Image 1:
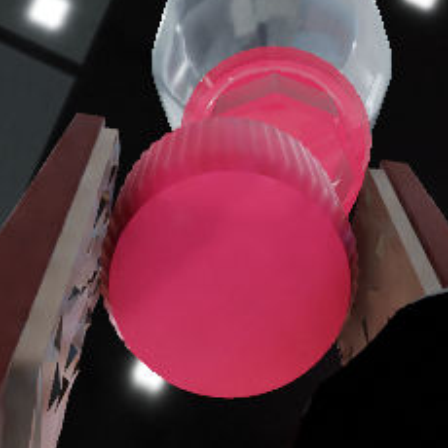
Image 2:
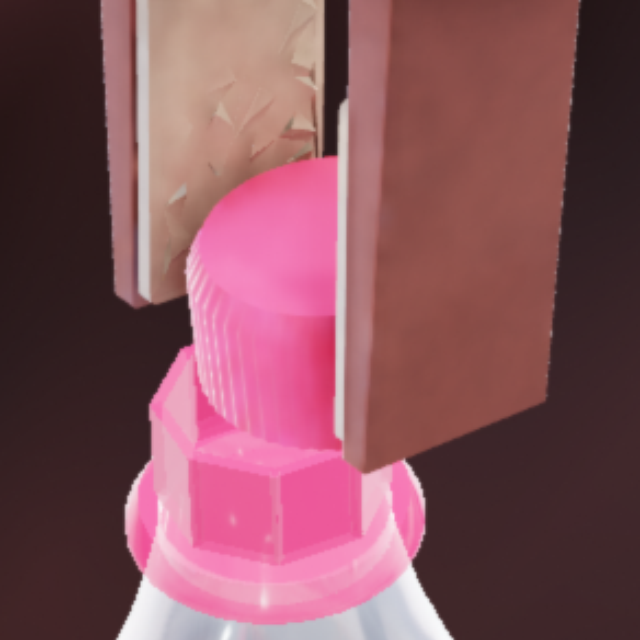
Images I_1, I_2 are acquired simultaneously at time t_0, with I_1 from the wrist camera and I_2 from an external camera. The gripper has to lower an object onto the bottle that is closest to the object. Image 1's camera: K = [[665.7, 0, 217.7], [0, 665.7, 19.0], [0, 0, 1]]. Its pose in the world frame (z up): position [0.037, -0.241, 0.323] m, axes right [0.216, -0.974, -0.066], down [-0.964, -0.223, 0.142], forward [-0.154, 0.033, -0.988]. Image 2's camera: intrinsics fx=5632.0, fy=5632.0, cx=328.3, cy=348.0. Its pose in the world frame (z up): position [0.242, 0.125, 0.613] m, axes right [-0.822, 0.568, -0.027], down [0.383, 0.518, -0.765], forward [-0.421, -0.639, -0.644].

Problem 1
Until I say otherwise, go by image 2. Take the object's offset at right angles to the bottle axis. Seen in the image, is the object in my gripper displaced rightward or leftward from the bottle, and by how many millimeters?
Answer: Rightward, 7.9 mm

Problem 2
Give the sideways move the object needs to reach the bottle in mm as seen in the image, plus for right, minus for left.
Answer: -7.9 mm

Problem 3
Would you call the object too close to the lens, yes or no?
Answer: Yes

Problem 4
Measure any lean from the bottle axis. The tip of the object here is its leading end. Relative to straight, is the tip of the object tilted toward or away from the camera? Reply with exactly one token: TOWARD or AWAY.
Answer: TOWARD

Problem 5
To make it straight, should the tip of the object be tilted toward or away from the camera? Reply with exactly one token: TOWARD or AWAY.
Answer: AWAY

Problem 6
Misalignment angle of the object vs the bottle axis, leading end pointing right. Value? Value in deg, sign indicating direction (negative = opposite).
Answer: 3

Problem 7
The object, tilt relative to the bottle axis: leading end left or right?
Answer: right
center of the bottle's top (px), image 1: [276, 177]
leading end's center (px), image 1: [227, 224]
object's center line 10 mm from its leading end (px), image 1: [228, 260]
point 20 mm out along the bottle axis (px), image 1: [280, 243]
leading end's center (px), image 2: [344, 358]
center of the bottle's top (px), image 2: [269, 398]
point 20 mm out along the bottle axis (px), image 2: [263, 249]
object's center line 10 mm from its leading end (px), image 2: [336, 281]
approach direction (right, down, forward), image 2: [0.03, 0.76, 0.64]
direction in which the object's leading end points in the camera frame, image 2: [0.09, 0.79, 0.61]
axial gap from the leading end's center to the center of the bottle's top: 6.4 mm
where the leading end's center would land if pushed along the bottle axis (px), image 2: [346, 405]
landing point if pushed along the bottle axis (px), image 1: [229, 205]
